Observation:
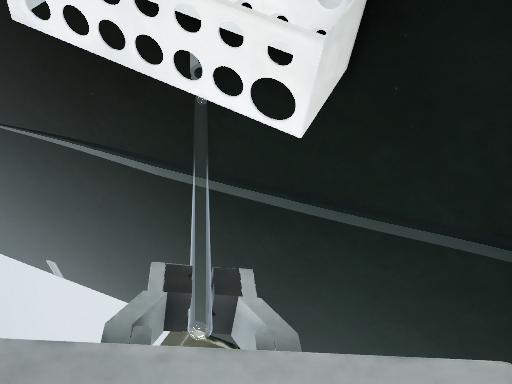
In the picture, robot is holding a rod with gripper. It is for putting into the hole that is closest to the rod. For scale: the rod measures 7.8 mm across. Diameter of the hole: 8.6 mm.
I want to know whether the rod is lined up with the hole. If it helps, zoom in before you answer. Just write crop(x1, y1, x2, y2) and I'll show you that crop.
crop(120, 20, 220, 120)
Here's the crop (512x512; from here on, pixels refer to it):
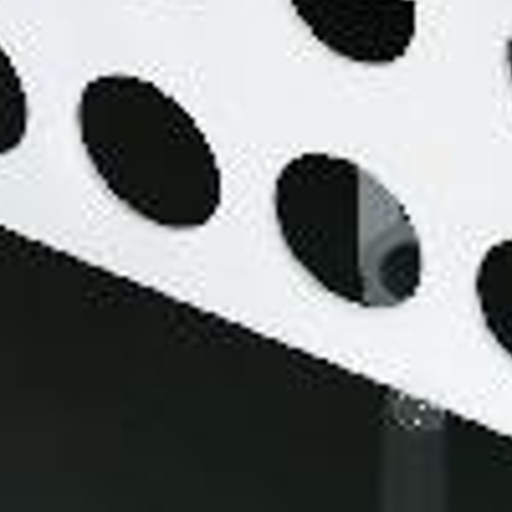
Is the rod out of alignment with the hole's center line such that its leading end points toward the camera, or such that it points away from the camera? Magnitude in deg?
toward, 1°
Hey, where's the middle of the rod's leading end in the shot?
x=414, y=400
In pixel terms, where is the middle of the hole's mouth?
x=410, y=272
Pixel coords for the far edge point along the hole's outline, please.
x=411, y=301
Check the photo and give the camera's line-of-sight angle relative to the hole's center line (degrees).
18°
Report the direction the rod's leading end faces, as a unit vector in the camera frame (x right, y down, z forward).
[-0.09, -0.53, 0.84]
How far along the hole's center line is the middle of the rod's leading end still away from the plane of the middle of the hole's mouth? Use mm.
51.1 mm
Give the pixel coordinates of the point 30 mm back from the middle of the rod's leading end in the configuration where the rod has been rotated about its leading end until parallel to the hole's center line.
x=420, y=493
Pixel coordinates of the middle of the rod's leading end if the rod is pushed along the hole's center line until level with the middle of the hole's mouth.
x=406, y=271
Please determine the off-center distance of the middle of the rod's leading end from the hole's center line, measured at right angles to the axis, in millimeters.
0.5 mm
